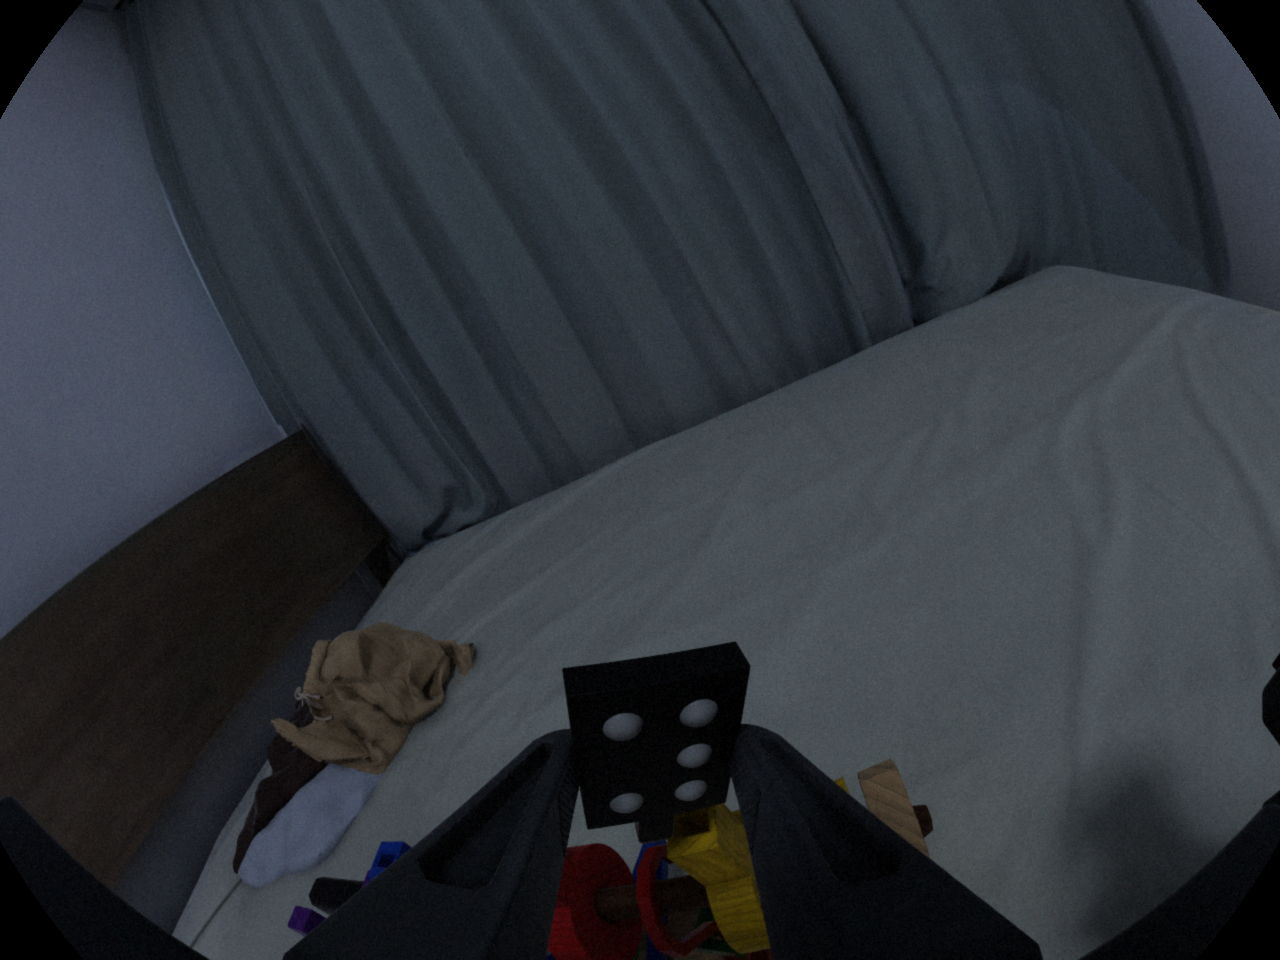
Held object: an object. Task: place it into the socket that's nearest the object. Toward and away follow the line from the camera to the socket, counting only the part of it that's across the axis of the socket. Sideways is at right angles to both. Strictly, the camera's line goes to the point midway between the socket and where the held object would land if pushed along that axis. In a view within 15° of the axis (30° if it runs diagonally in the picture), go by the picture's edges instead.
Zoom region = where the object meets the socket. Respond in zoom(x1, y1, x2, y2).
zoom(530, 710, 780, 960)
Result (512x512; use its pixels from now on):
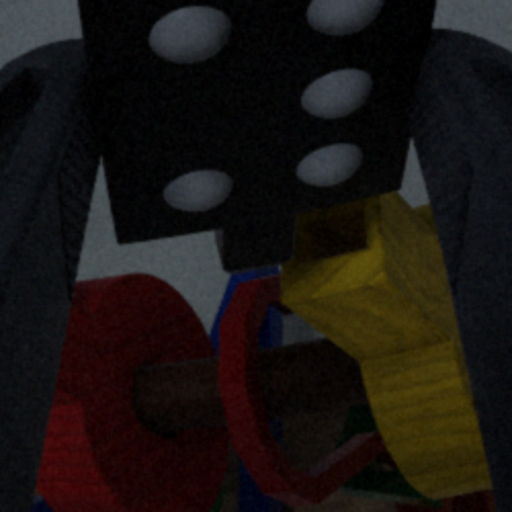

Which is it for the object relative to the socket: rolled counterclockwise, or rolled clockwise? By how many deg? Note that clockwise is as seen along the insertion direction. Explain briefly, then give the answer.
Across its leading end, its midline runs from (223, 265) to (283, 254)
Matched to the socket, that would run from (222, 259) to (284, 260)
So it's rolled about 14° counterclockwise
Answer: Counterclockwise, 14°

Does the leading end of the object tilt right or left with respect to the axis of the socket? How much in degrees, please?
Left, 22°

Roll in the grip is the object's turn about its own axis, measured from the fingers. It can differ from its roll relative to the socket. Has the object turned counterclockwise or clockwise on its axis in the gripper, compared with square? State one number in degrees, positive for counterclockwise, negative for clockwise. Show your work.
Across its leading end, its midline runs from (223, 265) to (283, 254)
Square in the fingers, that would run from (222, 260) to (284, 259)
So it's rolled about 13° counterclockwise
Answer: 13

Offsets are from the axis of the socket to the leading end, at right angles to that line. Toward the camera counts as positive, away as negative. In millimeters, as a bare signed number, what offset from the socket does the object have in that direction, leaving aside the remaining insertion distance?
5.3

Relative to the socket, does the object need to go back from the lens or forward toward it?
Back from the lens, 5.3 mm.
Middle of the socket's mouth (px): (329, 233)
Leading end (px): (253, 260)
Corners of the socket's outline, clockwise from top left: (293, 220), (364, 201), (367, 247), (294, 264)
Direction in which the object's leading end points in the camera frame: [0.01, 0.93, 0.36]

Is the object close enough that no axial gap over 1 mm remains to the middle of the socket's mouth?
No
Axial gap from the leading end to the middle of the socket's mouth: 14.0 mm
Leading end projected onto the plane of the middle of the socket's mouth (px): (304, 302)
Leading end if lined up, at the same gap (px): (282, 187)
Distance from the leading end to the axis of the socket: 10.2 mm
